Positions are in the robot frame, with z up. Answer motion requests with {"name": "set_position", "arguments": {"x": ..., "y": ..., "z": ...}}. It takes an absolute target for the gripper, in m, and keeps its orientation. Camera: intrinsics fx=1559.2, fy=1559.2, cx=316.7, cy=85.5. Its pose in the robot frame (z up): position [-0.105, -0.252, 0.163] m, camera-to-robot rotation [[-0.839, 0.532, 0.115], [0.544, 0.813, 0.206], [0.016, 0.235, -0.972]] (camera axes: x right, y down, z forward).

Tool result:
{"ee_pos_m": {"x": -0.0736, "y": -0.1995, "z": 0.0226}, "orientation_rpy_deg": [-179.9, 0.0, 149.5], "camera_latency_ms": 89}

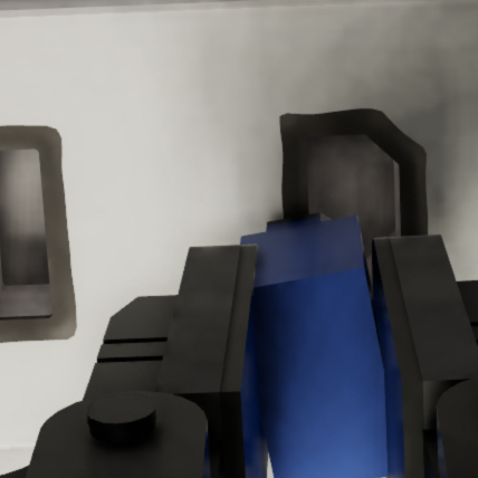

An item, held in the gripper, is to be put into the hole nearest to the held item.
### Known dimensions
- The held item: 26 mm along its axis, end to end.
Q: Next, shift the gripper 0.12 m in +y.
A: {"name": "set_position", "arguments": {"x": -0.0736, "y": -0.0795, "z": 0.0226}}
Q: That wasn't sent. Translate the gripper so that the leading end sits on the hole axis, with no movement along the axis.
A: {"name": "set_position", "arguments": {"x": -0.0811, "y": -0.2036, "z": 0.0226}}
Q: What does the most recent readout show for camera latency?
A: 89 ms
